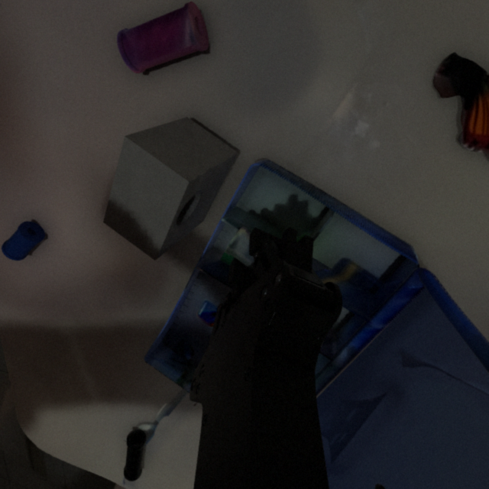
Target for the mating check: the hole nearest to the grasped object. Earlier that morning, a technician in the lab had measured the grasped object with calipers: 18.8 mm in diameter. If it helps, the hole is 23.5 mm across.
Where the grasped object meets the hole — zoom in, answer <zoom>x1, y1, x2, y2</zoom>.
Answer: <zoom>140, 180, 270, 310</zoom>
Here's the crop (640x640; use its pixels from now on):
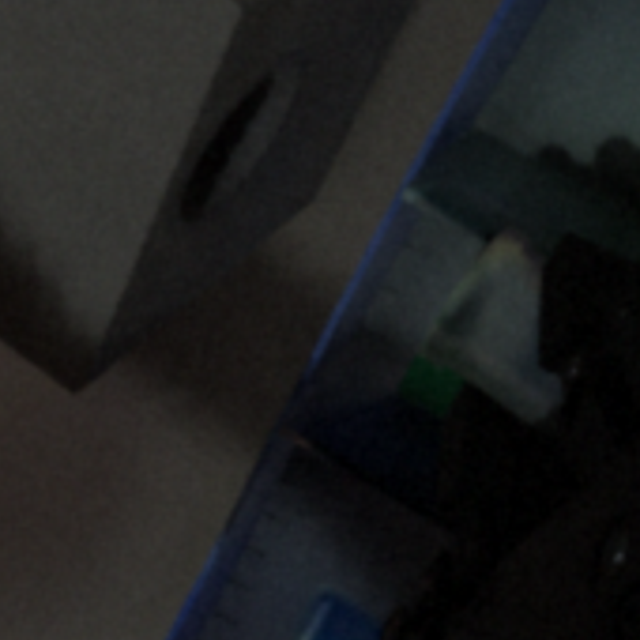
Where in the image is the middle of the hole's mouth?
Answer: (240, 144)
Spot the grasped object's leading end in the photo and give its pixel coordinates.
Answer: (464, 289)
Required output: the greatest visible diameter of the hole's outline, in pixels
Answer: 191
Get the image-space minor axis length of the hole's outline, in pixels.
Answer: 50
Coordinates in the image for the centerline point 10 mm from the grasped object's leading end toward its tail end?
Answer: (532, 337)
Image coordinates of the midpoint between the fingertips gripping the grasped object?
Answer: (566, 361)
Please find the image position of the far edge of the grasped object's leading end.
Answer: (470, 293)
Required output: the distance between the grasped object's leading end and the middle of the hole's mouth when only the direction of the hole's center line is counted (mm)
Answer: 33.6
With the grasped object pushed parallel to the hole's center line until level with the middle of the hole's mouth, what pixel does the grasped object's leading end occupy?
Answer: (242, 129)
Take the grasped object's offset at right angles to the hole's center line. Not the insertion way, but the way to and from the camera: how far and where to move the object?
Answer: 3.4 mm farther from the camera
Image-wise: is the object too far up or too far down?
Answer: Too far up
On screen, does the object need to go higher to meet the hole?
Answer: No
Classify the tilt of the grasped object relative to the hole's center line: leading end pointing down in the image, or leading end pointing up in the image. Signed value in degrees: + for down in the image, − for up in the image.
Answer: +1
